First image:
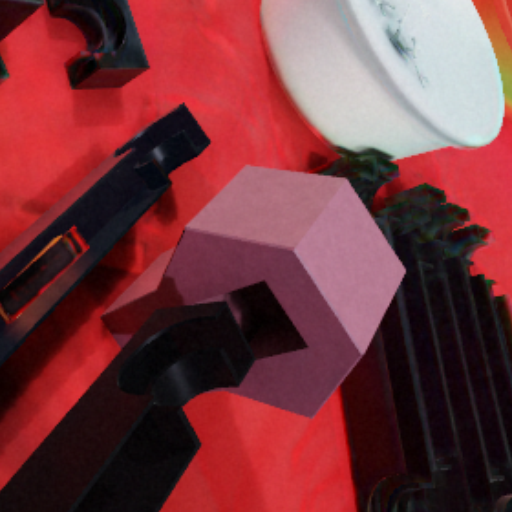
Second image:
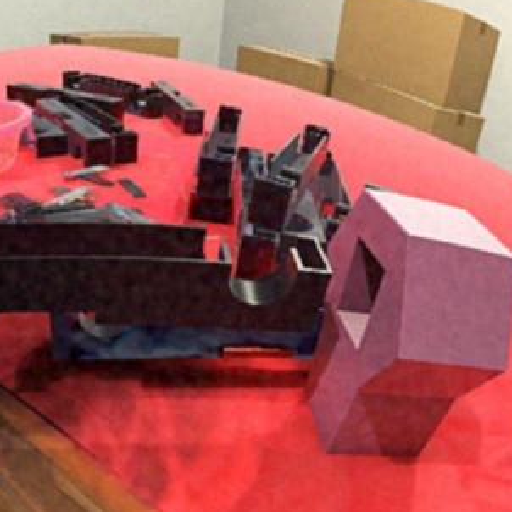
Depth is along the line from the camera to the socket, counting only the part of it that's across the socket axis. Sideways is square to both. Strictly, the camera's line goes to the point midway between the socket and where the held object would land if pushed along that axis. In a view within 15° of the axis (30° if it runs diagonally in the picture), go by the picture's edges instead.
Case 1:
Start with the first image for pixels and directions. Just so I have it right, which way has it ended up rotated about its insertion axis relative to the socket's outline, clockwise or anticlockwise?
Clockwise
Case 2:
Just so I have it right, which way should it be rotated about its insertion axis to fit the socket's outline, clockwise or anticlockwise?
Anticlockwise
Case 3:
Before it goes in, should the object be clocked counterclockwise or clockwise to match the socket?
counterclockwise
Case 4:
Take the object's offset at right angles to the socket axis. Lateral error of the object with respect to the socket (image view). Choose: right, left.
Left
